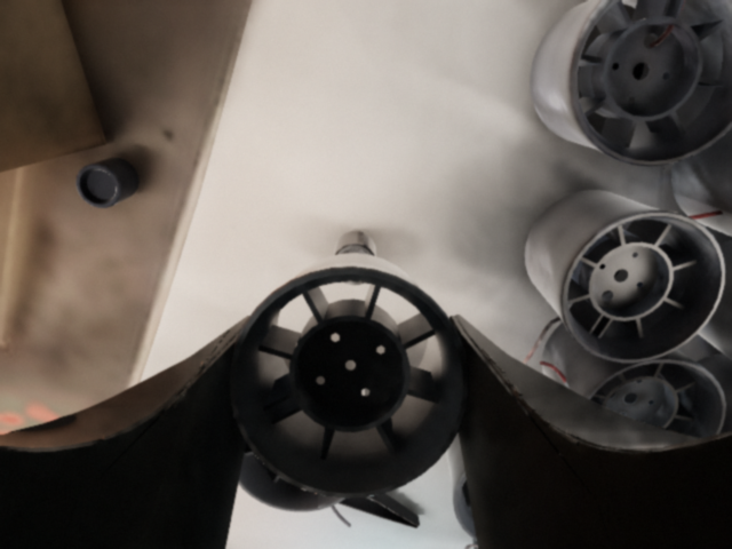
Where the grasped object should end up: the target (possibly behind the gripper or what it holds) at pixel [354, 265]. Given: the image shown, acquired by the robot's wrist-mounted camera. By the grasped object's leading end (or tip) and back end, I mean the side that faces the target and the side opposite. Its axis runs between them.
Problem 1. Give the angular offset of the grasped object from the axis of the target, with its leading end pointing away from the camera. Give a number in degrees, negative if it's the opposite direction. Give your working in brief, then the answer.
If it were straight, the grasped object would be seen about 27° from end-on
It's seen about 15° from end-on
Its back end leans 27 - 15 = 12° toward the camera, so its leading end points away from the camera
Answer: 12
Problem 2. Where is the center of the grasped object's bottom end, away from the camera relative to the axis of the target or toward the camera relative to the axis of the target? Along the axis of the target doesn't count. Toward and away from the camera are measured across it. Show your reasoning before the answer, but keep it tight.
Leading end at (352, 332), target at (354, 265)
Gap along the axis ≈ 42.9 mm
Pushed straight on, it lands at (354, 283)
Its miss has a component of 18.6 px away from the camera
Scale that way ≈ 2.33 px/mm
Offset = 18.6 / 2.33 = 8.0 mm
Answer: Away
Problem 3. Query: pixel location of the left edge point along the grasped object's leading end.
(273, 329)
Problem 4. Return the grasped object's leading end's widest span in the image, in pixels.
159 px
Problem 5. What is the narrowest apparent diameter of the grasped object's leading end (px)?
154 px
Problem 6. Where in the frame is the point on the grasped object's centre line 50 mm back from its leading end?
(348, 387)
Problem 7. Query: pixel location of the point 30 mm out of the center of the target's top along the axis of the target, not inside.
(353, 294)
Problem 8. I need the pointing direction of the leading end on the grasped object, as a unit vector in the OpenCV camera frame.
[-0.01, -0.15, 0.99]
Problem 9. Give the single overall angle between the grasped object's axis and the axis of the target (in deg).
12°
